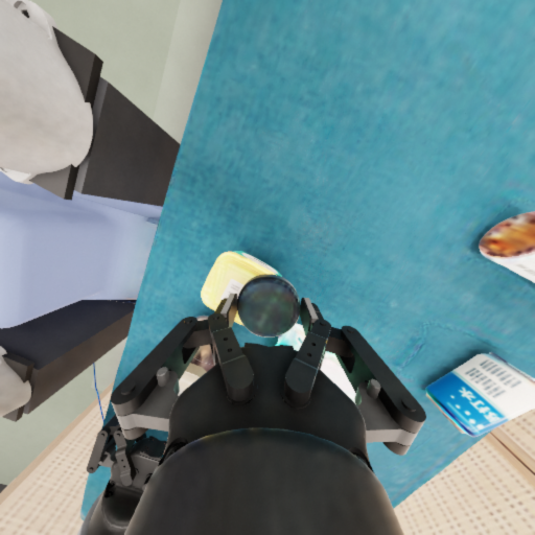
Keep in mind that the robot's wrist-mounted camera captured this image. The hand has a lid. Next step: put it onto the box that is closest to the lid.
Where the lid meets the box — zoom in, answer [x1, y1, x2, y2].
[140, 200, 360, 420]
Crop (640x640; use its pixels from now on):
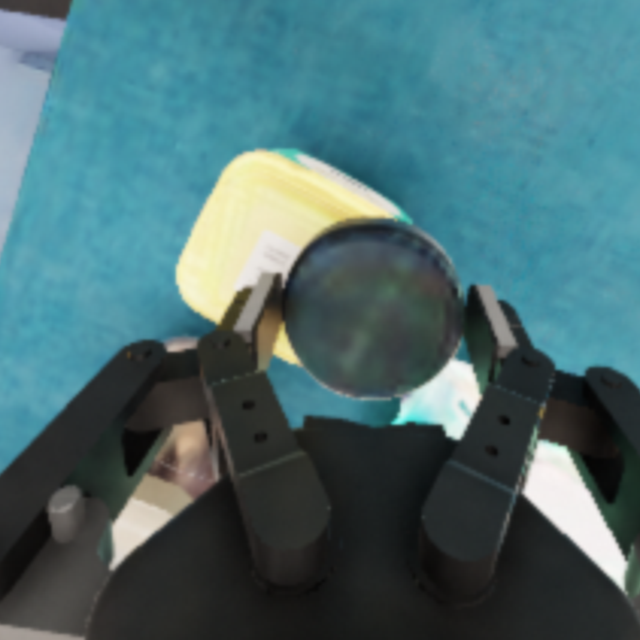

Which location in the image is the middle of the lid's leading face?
(372, 301)

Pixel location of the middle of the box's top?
(300, 282)

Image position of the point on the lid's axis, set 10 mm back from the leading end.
(371, 314)

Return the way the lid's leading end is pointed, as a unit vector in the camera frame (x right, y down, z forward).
[0.02, -0.24, 0.97]

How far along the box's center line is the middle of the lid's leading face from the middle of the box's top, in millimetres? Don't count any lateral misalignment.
2.0 mm

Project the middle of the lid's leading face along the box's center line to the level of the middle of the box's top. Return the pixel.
(372, 299)

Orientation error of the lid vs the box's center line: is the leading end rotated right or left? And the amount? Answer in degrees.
0 degrees
